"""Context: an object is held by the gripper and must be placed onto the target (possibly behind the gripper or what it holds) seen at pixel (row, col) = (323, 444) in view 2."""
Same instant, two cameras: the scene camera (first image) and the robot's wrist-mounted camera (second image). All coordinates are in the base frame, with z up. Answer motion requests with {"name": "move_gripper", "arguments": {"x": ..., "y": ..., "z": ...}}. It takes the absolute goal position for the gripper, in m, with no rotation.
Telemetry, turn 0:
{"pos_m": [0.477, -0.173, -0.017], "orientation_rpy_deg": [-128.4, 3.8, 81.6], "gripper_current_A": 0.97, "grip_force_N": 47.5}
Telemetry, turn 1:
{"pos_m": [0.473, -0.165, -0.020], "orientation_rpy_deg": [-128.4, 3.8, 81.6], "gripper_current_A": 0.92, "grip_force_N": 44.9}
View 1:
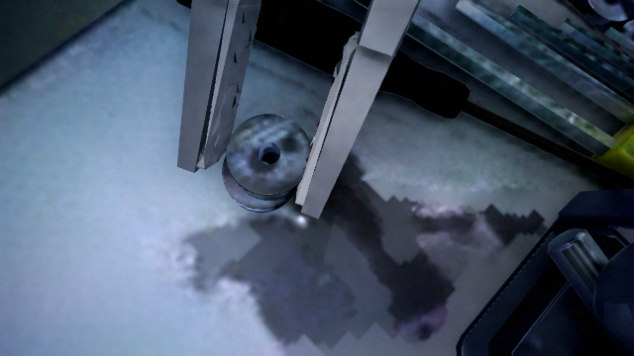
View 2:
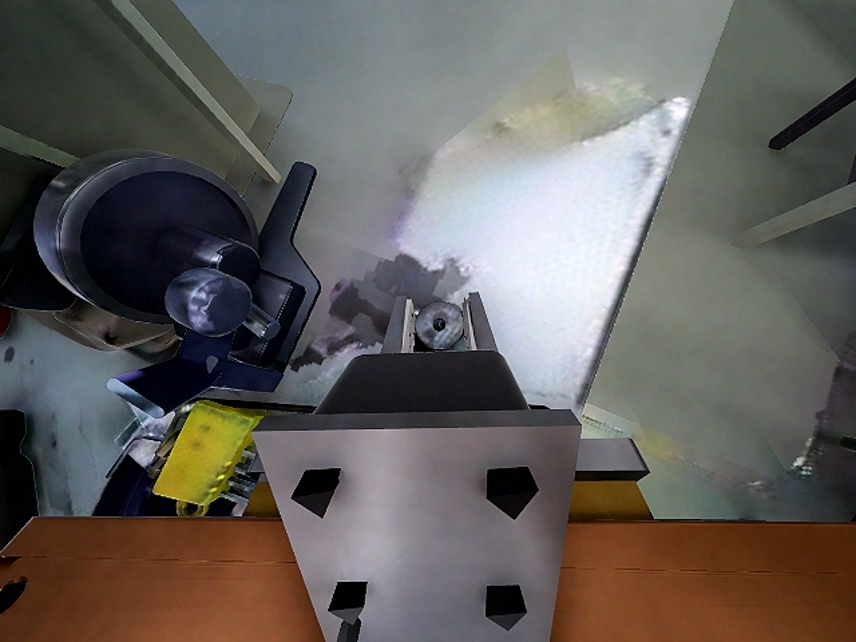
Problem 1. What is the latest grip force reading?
44.9 N
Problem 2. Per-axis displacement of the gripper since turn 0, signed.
[-0.004, 0.008, -0.003]
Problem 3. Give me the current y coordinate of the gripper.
-0.165 m
